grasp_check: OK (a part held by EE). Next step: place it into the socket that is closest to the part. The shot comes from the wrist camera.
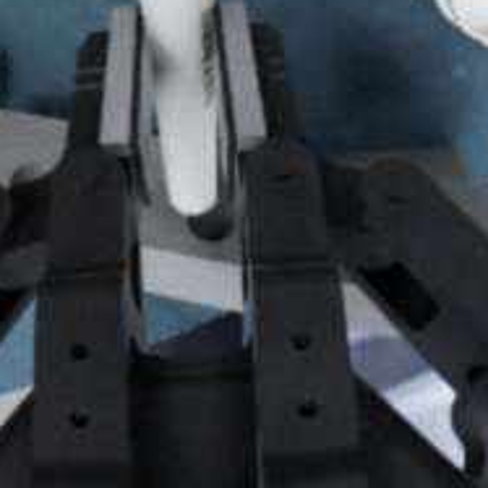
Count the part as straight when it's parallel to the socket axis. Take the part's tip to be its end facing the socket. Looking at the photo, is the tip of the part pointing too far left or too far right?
It's pointing too far left.
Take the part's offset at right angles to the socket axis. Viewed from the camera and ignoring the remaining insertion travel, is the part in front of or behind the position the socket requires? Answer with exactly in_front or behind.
behind
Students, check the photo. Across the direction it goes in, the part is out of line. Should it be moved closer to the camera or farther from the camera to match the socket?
Closer
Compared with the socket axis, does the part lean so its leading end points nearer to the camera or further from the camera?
Further
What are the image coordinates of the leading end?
(192,194)
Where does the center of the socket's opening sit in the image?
(212,218)
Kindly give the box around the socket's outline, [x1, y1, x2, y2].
[187, 196, 238, 241]
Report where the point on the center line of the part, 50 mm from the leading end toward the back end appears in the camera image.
(185,103)
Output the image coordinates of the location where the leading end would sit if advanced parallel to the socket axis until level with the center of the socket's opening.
(197,208)
